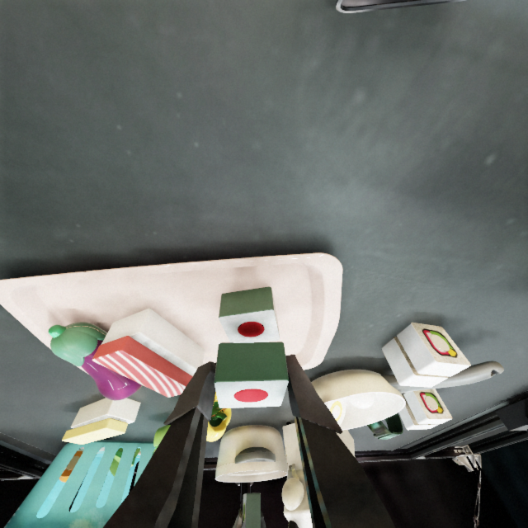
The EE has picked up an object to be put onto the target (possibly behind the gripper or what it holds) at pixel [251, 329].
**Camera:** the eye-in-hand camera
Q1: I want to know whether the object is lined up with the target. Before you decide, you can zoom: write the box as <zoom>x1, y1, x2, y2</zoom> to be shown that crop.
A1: <zoom>150, 280, 300, 430</zoom>
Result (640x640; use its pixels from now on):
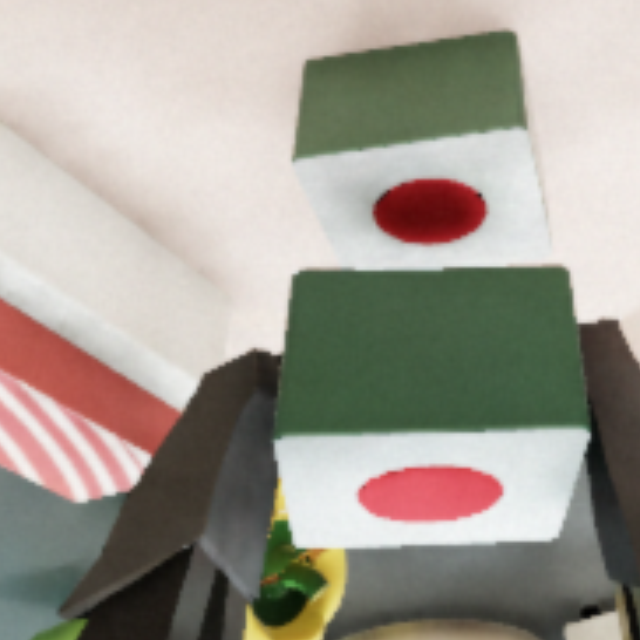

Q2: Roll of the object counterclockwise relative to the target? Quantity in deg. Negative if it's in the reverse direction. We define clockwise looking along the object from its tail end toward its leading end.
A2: -12

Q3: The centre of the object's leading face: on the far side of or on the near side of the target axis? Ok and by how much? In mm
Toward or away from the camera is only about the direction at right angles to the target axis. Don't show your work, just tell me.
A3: 2.9 mm to the near side

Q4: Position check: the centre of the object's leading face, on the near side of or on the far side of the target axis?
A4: Near side

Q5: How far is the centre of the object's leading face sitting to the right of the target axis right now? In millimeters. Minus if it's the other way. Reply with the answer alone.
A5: -0.4

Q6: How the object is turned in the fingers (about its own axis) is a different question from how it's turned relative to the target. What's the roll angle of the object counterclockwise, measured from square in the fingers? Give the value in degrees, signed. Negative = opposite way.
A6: -7

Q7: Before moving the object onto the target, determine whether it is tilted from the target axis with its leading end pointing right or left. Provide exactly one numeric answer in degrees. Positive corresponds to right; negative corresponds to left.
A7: 0
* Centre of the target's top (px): (430, 214)
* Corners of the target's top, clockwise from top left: (286, 161), (528, 127), (555, 259), (347, 288)
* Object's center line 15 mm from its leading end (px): (430, 443)
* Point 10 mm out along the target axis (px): (431, 270)
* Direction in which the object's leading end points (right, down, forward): [-0.05, -0.65, 0.76]
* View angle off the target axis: 57°
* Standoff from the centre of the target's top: 21.3 mm
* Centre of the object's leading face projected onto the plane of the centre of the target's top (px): (428, 204)
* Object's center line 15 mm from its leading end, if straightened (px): (430, 443)
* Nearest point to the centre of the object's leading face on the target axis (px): (432, 342)
